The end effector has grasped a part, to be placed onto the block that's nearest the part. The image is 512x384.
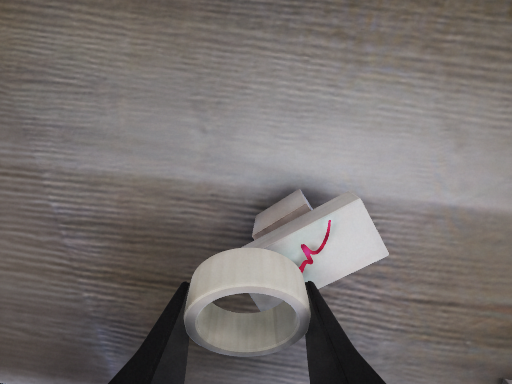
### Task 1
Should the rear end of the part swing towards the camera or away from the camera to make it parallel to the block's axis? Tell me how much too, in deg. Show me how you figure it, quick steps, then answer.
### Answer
If it were straight, the part would be seen about 33° from end-on
It's seen about 53° from end-on
Its rear end leans 53 - 33 = 20° away from the camera, so its leading end points towards the camera
=> 20 degrees towards
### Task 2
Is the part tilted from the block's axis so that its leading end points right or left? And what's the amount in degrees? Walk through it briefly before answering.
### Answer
Leading end at [247, 287]
10 mm back along its center line: [247, 312]
If it were straight, that would be at [245, 304]
The difference has a component of 1.4 px right
At about 2.91 px/mm, that's 1.4 / 2.91 = 0.5 mm
Its rear end leans asin(0.5 / 10) = 3° that way, so its leading end points left
=> 3 degrees left
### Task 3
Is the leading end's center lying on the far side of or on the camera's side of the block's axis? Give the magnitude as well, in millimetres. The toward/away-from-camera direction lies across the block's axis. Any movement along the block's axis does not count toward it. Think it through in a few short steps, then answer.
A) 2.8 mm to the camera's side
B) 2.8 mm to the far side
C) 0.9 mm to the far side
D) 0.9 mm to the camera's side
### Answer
Leading end at [247, 287], block at [308, 260]
Gap along the axis ≈ 13.4 mm
Pushed straight on, it lands at [250, 269]
Its miss has a component of 6.0 px away from the camera
Scale that way ≈ 2.17 px/mm
Offset = 6.0 / 2.17 = 2.8 mm
=> B
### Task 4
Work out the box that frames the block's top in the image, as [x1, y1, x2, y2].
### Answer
[229, 196, 391, 316]
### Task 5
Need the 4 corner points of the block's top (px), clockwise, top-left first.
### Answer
[229, 265], [360, 196], [391, 255], [262, 316]
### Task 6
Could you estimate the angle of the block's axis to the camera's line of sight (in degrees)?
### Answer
28
